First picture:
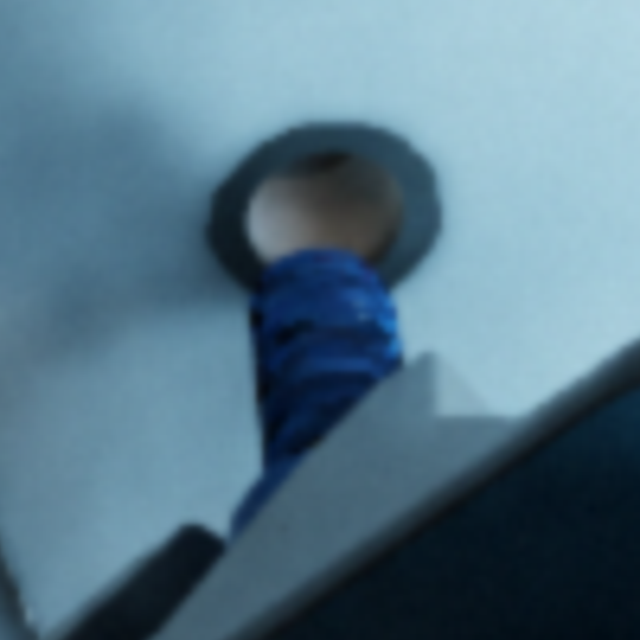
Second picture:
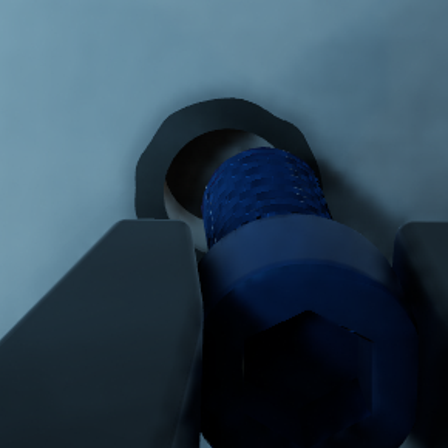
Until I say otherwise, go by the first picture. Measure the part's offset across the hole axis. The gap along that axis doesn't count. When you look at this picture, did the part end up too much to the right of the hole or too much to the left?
left
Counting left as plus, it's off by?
1.5 mm
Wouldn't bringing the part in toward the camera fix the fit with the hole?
Yes
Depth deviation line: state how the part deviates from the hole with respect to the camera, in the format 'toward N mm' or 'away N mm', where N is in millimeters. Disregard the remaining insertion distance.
away 1.5 mm
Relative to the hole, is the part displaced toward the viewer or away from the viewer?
Away from the viewer
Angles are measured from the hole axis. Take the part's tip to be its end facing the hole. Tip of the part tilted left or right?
Right
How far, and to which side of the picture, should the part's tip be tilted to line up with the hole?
4° to the left
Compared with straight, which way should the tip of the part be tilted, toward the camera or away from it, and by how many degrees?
Toward the camera, 4°
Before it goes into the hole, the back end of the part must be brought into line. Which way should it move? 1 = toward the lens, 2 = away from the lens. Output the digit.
2
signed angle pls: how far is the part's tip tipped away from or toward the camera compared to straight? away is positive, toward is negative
+4°
